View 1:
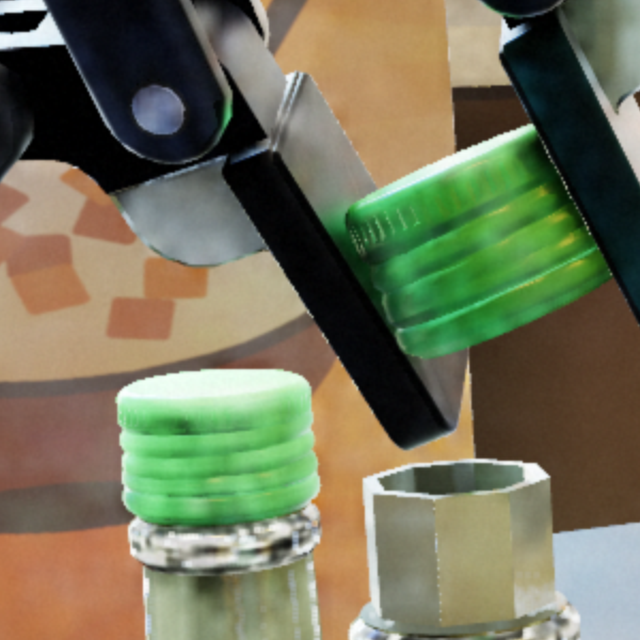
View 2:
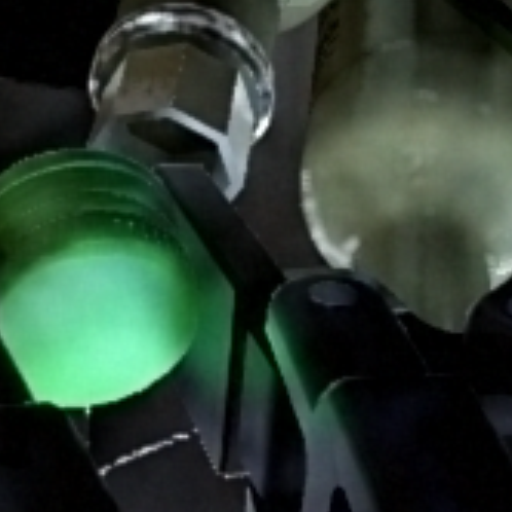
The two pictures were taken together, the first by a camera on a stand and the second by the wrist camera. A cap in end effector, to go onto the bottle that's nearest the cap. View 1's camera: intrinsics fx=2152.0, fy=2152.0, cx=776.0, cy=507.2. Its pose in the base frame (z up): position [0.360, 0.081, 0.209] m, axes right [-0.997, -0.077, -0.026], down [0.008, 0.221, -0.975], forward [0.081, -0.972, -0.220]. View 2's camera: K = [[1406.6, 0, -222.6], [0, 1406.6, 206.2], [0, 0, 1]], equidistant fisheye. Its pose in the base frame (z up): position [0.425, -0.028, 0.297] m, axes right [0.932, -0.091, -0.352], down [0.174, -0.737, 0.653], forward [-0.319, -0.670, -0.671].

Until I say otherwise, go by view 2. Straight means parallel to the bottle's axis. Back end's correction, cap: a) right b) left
b

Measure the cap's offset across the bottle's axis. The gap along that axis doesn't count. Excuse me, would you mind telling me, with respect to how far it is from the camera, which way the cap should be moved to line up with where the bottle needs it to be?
Farther from the camera

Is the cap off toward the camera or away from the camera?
toward the camera

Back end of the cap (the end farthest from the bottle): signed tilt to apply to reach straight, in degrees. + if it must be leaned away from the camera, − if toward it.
6°

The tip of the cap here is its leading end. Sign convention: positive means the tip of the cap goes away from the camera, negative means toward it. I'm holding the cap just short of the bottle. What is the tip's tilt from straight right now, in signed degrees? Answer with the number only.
6
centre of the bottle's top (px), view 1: (455, 477)
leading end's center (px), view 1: (520, 313)
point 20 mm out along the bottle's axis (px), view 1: (444, 295)
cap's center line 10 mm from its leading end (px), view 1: (480, 225)
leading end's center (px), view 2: (65, 229)
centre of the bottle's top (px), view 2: (163, 171)
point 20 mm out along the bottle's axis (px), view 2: (136, 280)
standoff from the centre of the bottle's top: 18 mm
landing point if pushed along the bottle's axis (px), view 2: (95, 131)
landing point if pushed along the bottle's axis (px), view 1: (529, 486)

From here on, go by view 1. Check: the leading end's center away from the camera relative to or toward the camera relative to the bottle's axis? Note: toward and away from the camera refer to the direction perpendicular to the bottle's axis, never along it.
toward

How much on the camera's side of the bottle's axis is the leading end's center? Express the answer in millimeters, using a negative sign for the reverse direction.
6
